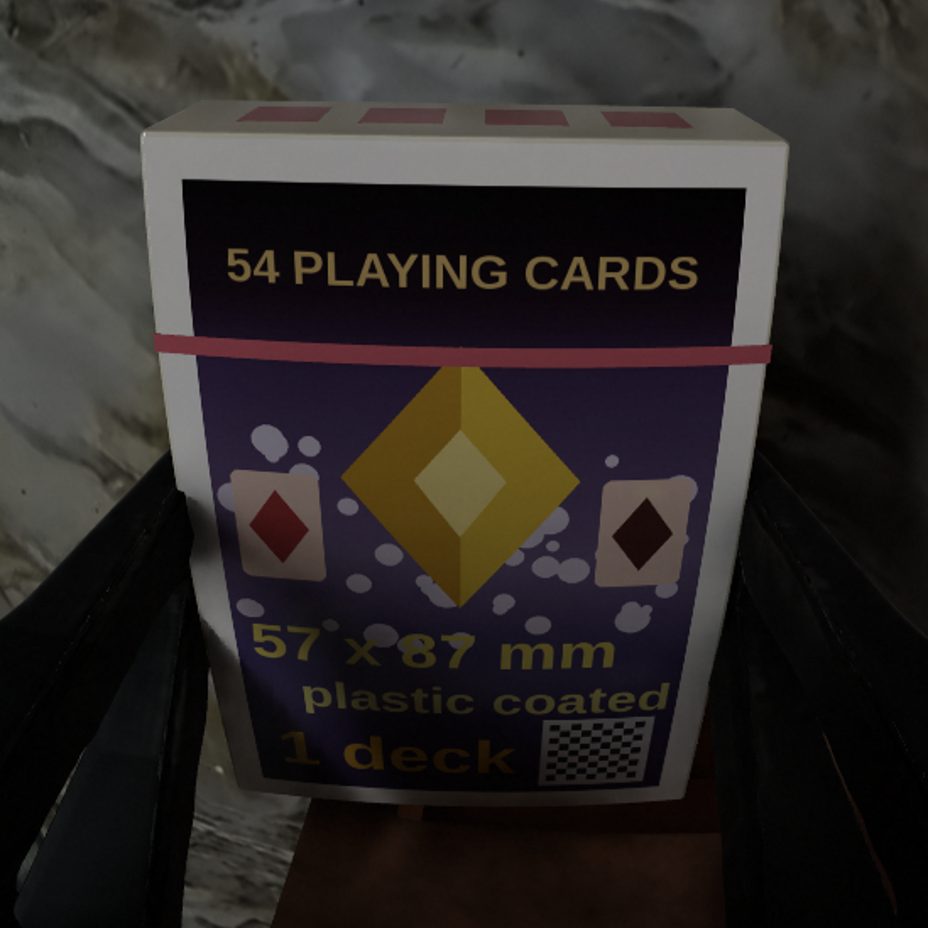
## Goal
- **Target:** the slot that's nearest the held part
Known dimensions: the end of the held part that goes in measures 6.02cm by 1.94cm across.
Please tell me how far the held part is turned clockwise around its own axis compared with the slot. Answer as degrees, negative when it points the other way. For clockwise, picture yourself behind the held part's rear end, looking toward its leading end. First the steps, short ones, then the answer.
Across its leading end, its midline runs from [251, 742] to [673, 750]
Matched to the slot, that would run from [256, 726] to [676, 767]
So it's rolled about 6° counterclockwise
Answer: -6
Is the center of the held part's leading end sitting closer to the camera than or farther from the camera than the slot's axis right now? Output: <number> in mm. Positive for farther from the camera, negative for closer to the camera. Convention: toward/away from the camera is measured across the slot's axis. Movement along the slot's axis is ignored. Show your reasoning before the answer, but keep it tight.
Leading end at [461, 757], slot at [633, 766]
Gap along the axis ≈ 5.5 mm
Pushed straight in, it lands at [462, 776]
Its miss has a component of 18.1 px closer to the camera
Scale that way ≈ 5.3 px/mm
Offset = 18.1 / 5.3 = 3.4 mm
Answer: -3.4
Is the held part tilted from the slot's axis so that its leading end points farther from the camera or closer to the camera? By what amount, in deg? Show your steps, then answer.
If it were straight, the held part would be seen about 35° from end-on
It's seen about 40° from end-on
Its rear end leans 40 - 35 = 5° farther from the camera, so its leading end points closer to the camera
Answer: 5° closer
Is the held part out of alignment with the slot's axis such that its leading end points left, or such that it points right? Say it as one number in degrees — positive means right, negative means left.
-1
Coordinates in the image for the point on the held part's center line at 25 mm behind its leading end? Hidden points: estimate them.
[461, 635]
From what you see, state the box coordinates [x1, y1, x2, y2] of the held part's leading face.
[237, 697, 684, 800]
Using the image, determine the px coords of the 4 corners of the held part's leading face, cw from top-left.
[263, 697], [663, 705], [684, 800], [237, 791]
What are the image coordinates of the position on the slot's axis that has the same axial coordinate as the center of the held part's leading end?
[637, 745]
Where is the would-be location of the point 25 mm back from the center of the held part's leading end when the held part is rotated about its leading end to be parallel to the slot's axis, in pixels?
[456, 647]
